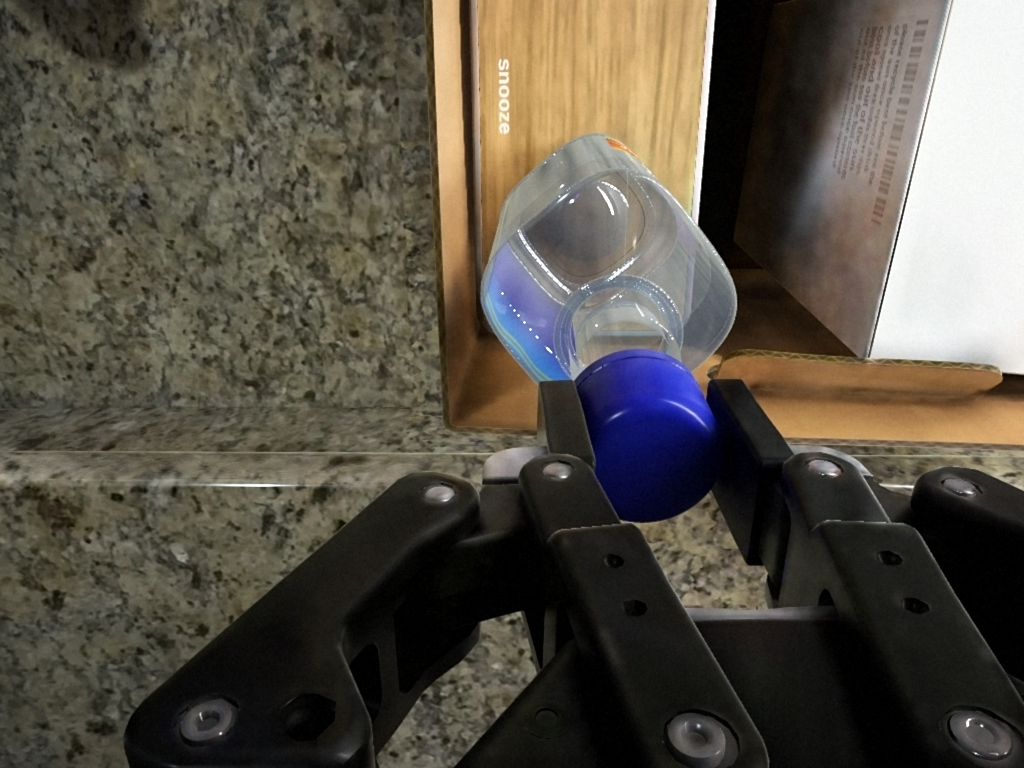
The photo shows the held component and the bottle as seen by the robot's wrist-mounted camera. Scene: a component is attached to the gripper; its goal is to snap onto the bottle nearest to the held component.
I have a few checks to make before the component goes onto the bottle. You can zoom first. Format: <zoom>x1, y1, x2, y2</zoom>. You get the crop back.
<zoom>530, 250, 770, 490</zoom>
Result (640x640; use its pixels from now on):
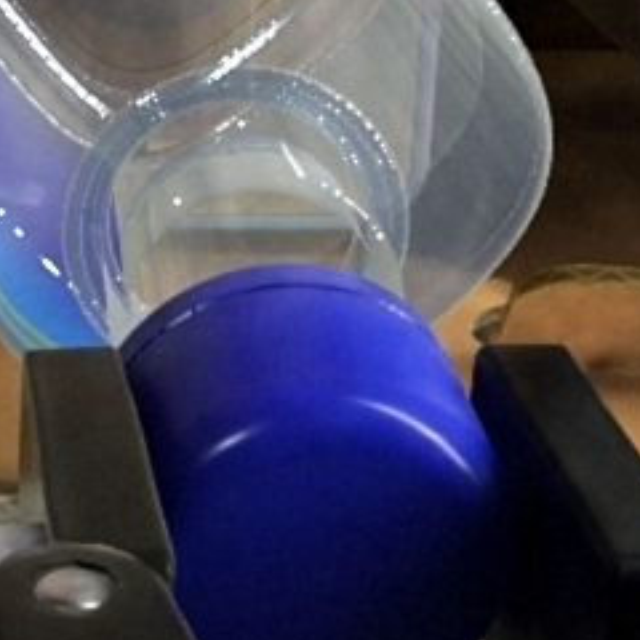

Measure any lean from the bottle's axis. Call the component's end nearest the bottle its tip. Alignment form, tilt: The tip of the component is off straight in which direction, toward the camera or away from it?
The tip is off straight by 6° toward the camera.

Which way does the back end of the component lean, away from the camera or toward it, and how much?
Away from the camera, 6 degrees.

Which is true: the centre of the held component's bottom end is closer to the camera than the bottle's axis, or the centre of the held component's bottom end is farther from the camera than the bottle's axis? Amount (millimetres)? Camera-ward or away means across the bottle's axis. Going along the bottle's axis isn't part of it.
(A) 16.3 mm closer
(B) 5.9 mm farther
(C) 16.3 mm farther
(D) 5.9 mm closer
B

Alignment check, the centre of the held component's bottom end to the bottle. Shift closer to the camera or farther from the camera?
closer

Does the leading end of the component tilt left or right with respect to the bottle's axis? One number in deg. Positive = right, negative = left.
-2
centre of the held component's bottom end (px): (272, 430)
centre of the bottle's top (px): (256, 312)
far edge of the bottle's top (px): (289, 443)
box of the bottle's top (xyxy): [108, 171, 406, 446]
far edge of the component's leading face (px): (310, 580)
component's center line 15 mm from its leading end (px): (304, 528)
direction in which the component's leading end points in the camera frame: [-0.03, -0.46, 0.89]
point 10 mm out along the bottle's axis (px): (268, 357)

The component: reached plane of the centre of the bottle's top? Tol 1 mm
no
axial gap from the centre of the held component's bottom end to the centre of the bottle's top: 11.2 mm
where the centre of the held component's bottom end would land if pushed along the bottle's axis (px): (258, 377)
